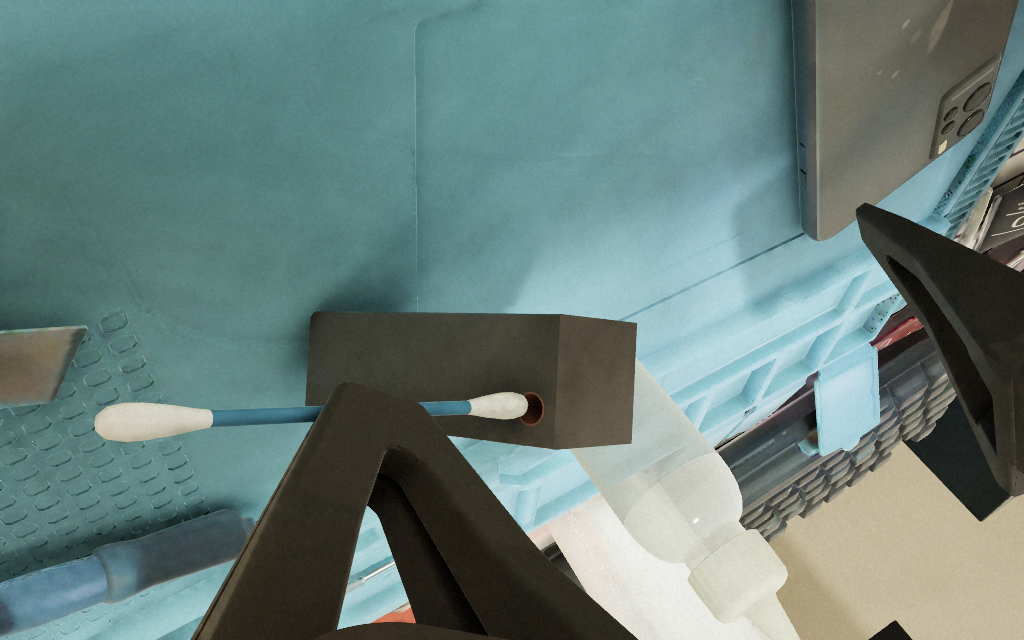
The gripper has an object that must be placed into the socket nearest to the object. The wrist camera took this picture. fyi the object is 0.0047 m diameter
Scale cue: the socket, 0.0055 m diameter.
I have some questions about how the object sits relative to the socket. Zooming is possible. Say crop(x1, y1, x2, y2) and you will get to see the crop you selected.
crop(410, 320, 570, 480)
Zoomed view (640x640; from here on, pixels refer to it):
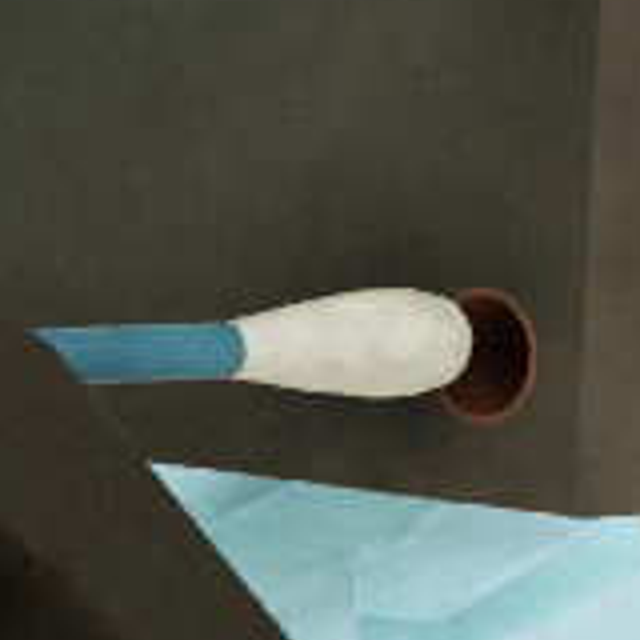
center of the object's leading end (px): [458, 339]
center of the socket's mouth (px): [481, 355]
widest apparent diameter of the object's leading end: 88 px
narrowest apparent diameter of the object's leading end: 64 px
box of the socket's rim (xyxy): [434, 295, 529, 416]
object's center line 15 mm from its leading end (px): [218, 349]
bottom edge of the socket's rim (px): [483, 417]
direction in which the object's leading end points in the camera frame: [0.68, 0.04, 0.73]
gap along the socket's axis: 1.7 mm
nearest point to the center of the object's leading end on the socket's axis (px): [458, 356]
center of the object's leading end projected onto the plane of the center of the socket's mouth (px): [481, 339]
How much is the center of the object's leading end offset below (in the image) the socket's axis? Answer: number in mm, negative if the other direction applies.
-0.7
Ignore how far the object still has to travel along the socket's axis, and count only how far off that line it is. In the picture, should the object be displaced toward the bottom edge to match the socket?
Yes
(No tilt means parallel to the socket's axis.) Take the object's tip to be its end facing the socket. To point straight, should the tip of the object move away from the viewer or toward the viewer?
away
